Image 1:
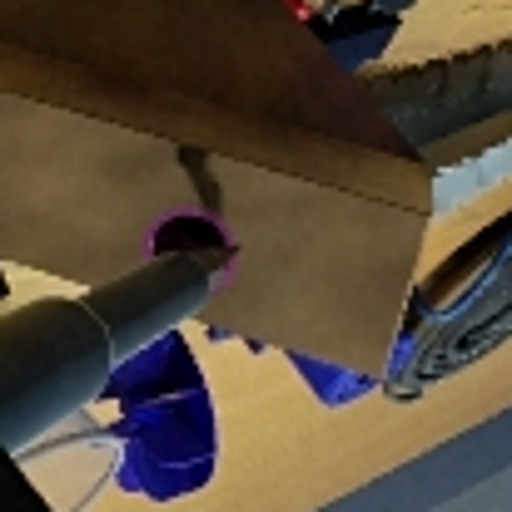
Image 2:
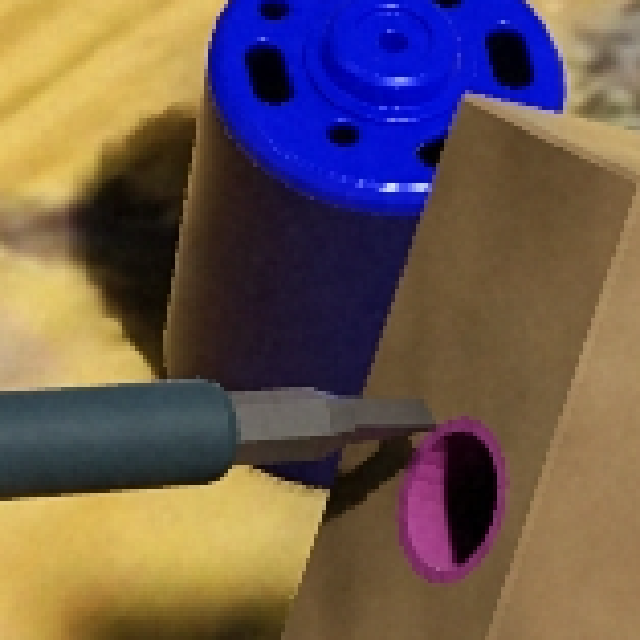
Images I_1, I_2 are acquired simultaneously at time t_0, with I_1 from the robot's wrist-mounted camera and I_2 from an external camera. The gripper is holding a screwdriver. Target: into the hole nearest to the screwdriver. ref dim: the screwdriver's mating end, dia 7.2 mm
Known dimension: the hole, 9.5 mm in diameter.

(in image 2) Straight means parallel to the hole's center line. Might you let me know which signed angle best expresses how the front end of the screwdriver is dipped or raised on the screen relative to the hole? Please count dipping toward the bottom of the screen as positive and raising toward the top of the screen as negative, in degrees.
-14°
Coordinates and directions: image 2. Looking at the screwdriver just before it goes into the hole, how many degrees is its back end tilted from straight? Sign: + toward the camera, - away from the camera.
-4°
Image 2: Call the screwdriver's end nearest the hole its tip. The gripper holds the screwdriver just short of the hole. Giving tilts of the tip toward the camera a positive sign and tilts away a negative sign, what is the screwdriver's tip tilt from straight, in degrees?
+4°
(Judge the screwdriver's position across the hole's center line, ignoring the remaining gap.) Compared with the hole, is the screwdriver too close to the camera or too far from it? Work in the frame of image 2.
Too far
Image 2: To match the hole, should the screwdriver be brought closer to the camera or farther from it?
Closer
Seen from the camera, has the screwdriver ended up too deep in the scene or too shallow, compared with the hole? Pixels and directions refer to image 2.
Too deep
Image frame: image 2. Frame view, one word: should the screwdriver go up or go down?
down
